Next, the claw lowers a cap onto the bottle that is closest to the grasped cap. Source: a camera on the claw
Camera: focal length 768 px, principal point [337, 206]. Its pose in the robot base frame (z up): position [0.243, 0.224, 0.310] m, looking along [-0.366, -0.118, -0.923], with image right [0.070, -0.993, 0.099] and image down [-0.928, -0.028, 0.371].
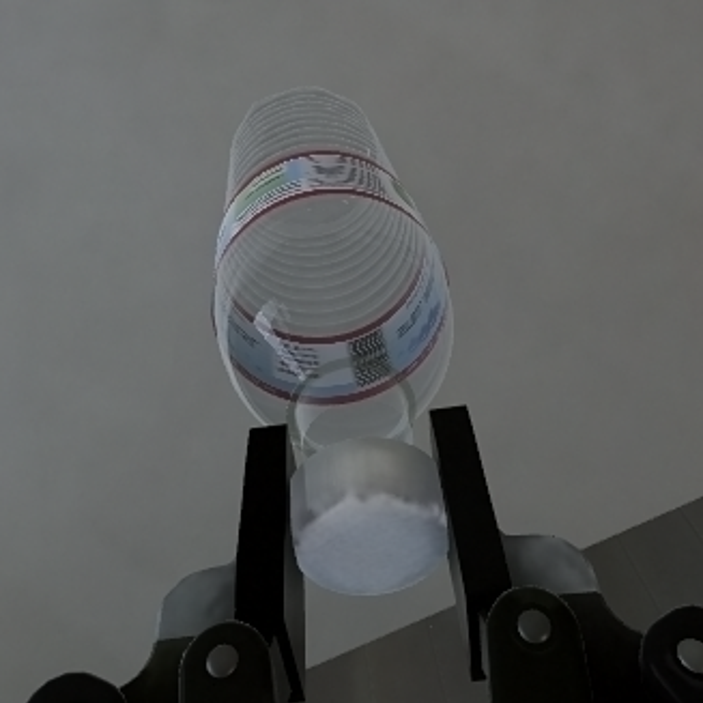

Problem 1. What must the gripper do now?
Tilt the cap's rear end 4° to the right and 7° toward the viewer, pivoting on its leading end. Shift the cap 2.0 mm away from the viewer. Then slide it straight on.
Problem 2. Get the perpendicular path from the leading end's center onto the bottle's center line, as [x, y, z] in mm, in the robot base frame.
[-2.0, -0.5, 0.0]
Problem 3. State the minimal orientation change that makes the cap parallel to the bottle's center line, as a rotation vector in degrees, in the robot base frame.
[2, 8, 0]
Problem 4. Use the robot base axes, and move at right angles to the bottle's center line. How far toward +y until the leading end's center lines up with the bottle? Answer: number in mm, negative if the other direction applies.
-0.5
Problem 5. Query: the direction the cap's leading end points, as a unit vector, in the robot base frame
[0.13, -0.04, -0.99]
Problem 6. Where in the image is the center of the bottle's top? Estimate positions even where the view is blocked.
[357, 446]
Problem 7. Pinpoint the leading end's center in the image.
[365, 491]
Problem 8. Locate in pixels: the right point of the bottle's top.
[413, 435]
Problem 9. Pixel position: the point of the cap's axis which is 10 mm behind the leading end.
[371, 540]
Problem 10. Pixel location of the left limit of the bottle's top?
[301, 457]
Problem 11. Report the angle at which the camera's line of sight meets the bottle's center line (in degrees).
40
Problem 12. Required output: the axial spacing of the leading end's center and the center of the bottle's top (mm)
14.8
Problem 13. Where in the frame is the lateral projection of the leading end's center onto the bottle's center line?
[367, 500]
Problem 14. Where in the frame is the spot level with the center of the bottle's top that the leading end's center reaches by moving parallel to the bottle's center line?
[355, 438]
